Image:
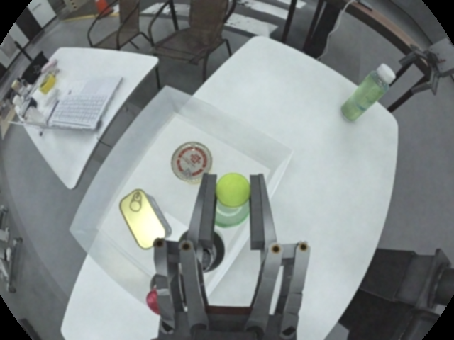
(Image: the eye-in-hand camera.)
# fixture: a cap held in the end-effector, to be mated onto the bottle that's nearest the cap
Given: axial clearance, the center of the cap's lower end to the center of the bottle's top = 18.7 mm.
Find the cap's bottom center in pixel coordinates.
(233, 191)
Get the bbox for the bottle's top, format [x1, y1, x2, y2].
[215, 188, 241, 213]
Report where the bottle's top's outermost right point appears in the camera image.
(241, 200)
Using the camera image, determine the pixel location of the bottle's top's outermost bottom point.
(228, 213)
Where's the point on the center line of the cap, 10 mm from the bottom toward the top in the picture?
(233, 190)
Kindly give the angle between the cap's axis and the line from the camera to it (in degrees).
9°
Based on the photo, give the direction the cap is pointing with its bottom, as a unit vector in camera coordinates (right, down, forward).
[0.05, 0.27, 0.96]
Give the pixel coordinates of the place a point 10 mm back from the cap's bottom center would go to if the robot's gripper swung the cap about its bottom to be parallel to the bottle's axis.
(233, 190)
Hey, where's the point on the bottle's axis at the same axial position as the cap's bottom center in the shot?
(228, 198)
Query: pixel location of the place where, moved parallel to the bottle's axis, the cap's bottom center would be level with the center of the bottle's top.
(232, 194)
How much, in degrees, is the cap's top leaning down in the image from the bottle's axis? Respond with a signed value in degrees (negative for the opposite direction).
0
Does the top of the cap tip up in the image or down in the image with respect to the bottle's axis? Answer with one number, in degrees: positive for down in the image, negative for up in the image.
0
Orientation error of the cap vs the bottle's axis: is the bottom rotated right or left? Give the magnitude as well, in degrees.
Right, 3°
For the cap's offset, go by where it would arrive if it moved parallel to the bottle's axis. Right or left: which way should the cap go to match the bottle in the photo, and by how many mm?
Left, 3.9 mm
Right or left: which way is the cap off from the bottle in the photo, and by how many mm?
Right, 3.9 mm
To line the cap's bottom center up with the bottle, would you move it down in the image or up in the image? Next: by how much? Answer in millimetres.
Down, 6.0 mm
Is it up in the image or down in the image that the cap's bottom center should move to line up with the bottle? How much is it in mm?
Down, 6.0 mm
